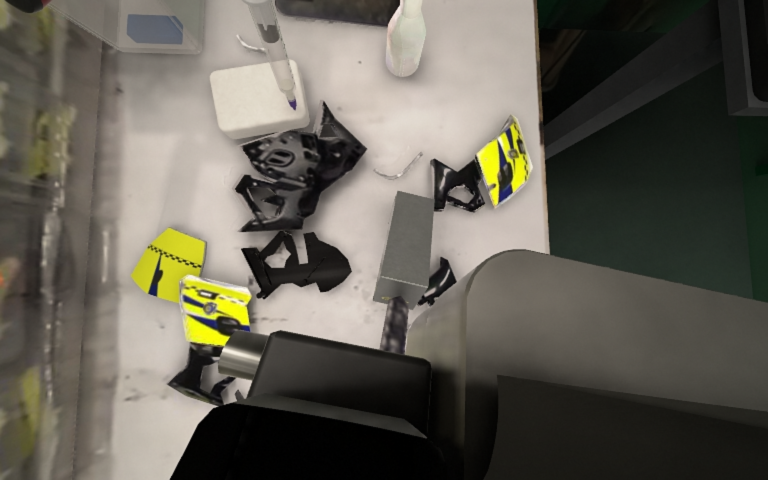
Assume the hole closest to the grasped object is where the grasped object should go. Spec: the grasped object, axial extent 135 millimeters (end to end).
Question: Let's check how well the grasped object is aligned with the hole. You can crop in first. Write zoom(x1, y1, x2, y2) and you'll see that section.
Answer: zoom(330, 260, 440, 370)
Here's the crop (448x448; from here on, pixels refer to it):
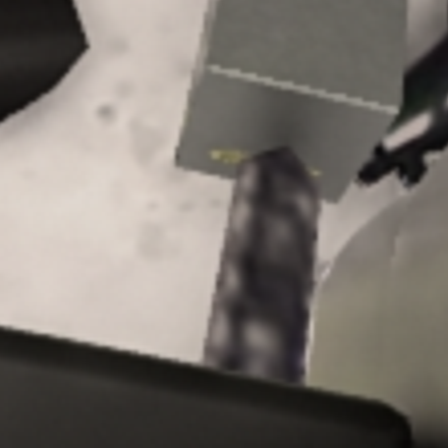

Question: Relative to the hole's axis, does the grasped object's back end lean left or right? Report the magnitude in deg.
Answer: right, 1 degree

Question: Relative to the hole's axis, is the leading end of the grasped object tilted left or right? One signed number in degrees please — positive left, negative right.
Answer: +1

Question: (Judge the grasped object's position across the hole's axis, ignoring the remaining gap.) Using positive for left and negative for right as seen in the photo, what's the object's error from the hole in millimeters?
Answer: -1.7 mm

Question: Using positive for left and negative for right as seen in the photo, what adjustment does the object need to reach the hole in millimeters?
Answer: +1.7 mm

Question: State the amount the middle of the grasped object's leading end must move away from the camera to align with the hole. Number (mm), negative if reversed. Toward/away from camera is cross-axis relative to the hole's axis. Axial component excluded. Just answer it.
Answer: +6.7

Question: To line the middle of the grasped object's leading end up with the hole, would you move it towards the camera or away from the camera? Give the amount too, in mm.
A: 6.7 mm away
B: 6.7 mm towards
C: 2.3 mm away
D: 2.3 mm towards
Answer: A

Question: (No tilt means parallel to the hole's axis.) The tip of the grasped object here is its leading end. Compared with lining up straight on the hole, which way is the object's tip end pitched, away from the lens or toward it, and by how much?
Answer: Toward the lens, 4°

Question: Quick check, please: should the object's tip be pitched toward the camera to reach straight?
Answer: No
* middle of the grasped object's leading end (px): [280, 144]
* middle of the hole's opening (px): [265, 163]
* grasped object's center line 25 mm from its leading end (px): [255, 340]
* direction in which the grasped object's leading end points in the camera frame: [0.15, -0.83, 0.54]

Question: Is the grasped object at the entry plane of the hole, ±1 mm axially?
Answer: yes
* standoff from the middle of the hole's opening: 0.1 mm
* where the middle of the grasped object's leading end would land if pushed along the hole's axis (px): [280, 144]
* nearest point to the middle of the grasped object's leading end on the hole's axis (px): [265, 164]
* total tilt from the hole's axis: 5 degrees
